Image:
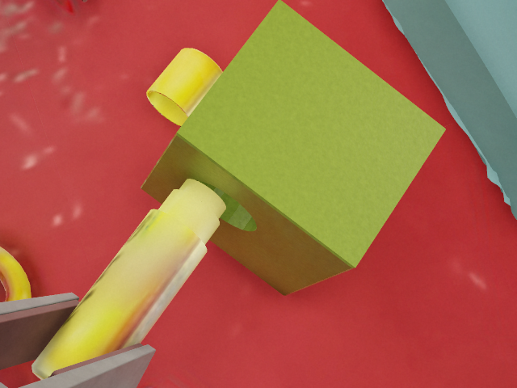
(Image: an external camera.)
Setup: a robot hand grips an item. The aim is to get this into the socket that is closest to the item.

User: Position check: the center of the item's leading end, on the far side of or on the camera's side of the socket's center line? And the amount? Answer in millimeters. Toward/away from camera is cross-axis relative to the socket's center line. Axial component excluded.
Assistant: camera's side, 0.4 mm

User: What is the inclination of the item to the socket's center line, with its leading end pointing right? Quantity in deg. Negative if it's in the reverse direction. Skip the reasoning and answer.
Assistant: 0

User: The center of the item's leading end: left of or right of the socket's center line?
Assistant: left

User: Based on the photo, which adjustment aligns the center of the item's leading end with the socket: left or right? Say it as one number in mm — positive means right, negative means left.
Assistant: 7.3
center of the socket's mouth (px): (223, 206)
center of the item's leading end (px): (205, 194)
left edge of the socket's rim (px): (190, 182)
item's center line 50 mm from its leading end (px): (119, 310)
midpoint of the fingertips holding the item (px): (98, 346)
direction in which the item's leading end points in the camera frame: [0.56, -0.77, 0.33]
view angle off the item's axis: 73°
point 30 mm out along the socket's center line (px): (173, 274)
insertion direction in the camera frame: [0.55, -0.77, 0.32]

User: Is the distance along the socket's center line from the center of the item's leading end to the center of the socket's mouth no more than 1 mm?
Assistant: yes
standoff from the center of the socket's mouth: 0.4 mm
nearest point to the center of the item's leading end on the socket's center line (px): (222, 207)
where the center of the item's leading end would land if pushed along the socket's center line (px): (206, 193)
